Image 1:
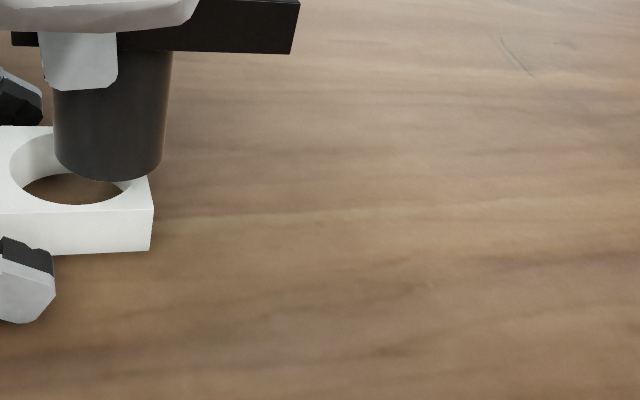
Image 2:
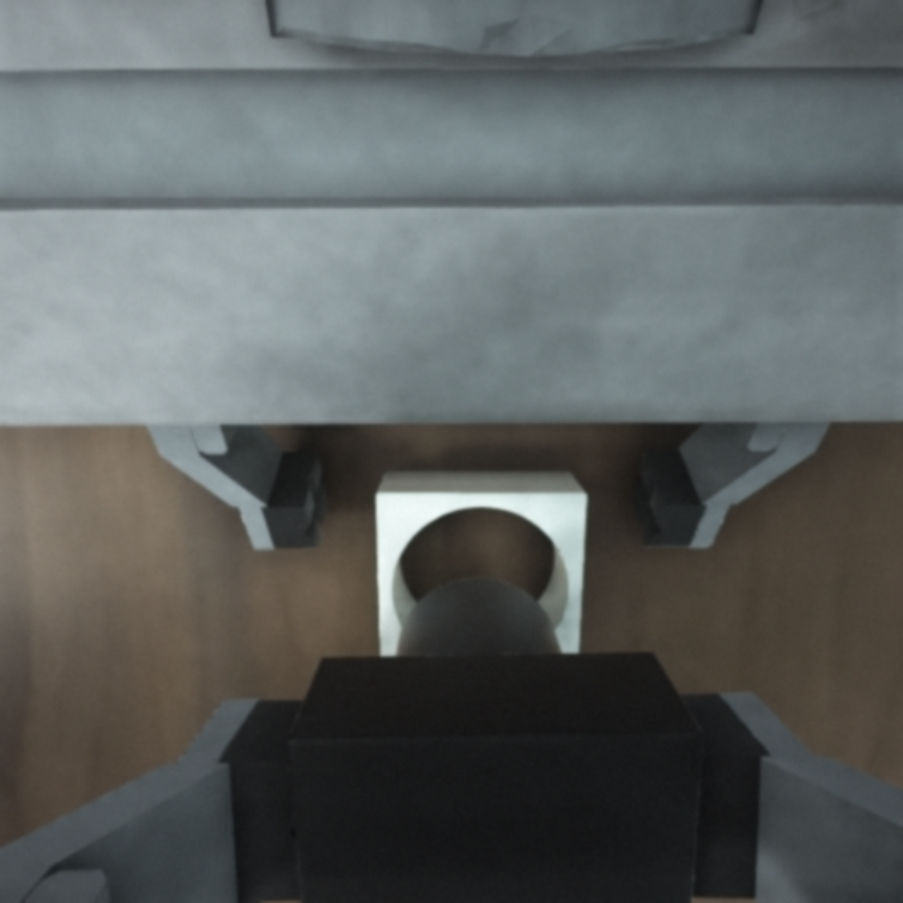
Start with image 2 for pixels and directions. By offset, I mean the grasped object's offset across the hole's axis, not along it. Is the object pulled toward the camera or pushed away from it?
pushed
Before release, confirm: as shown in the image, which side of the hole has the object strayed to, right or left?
Left
